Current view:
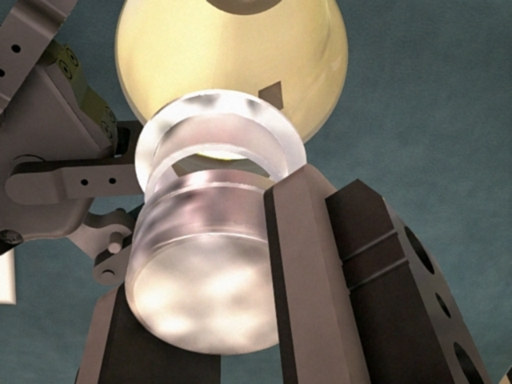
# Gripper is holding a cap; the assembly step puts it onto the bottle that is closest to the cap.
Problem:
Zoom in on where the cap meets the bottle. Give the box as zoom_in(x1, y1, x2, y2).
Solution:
zoom_in(60, 40, 340, 320)
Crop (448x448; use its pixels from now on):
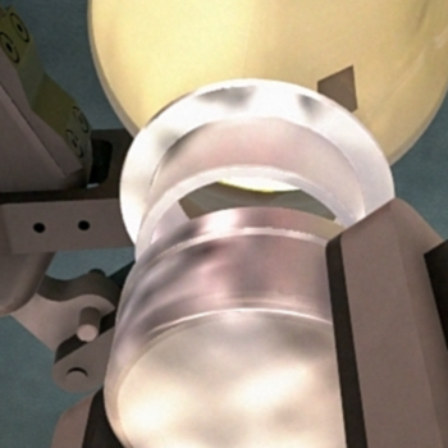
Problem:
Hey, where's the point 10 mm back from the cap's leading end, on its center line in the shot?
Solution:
[260, 397]
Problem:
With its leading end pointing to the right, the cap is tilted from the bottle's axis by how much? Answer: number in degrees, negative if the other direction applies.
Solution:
0
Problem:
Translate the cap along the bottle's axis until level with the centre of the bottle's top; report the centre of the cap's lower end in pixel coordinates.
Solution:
[267, 272]
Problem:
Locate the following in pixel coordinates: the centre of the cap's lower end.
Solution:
[264, 320]
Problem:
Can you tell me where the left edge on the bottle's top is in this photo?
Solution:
[132, 258]
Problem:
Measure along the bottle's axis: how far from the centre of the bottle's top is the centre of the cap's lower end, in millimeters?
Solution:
8 mm
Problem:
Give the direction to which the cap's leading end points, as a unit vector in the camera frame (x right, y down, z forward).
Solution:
[-0.01, -0.61, 0.79]
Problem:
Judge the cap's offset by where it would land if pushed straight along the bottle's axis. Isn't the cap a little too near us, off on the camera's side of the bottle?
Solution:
No
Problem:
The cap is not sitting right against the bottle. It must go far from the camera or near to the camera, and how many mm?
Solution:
Near to the camera, by 1 mm.
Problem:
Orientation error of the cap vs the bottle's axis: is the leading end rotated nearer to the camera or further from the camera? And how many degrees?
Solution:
nearer, 1°
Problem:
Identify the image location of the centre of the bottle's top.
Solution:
[252, 266]
